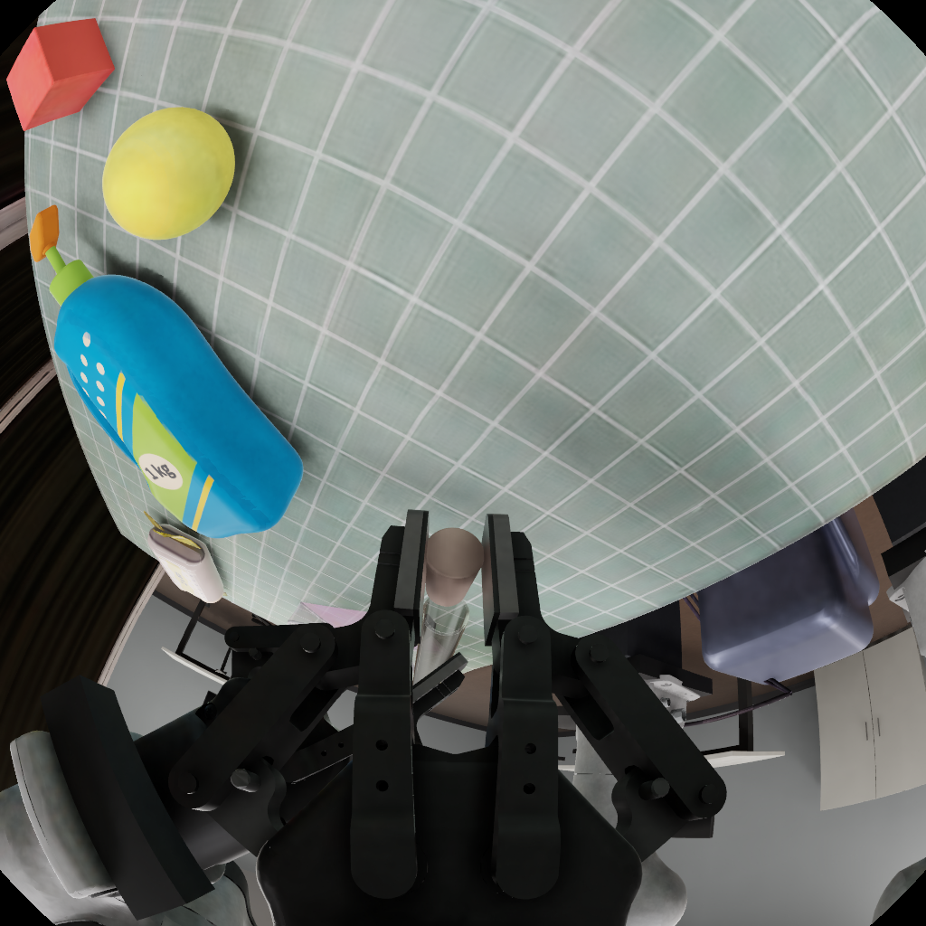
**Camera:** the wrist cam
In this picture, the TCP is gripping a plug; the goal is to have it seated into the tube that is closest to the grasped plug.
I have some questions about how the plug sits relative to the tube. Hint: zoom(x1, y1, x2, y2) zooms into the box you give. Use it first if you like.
zoom(360, 500, 500, 640)
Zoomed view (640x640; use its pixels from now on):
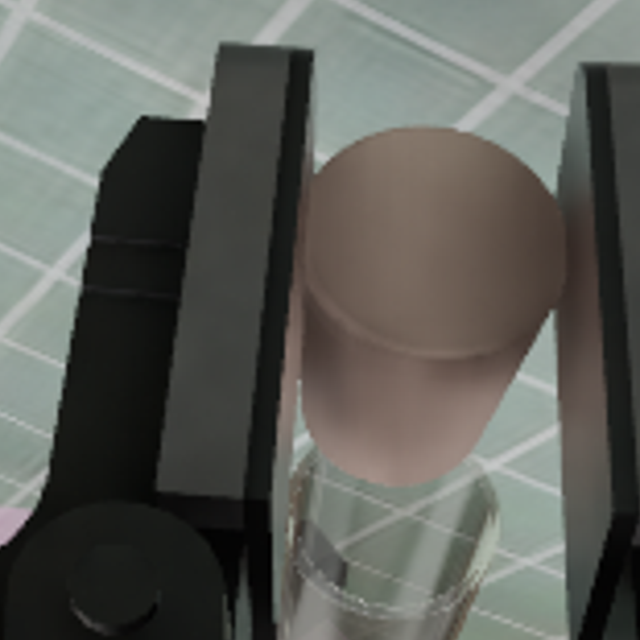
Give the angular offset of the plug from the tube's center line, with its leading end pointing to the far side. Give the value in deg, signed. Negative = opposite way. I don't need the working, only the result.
-2
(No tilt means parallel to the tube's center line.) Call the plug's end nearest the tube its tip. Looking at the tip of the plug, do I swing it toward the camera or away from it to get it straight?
Away
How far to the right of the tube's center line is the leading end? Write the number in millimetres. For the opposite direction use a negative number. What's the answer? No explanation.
-2.3
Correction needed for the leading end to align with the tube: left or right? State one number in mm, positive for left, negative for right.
-2.3
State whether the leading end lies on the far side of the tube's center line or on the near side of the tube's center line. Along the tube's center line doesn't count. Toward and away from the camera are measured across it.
far side
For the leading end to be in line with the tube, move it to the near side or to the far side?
near side
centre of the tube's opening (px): x=393, y=513
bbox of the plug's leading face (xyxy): [298, 321, 486, 489]
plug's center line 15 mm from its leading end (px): x=413, y=319
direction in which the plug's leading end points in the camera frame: [-0.14, 0.68, 0.72]
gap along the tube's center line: 13.2 mm
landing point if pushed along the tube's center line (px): x=378, y=463
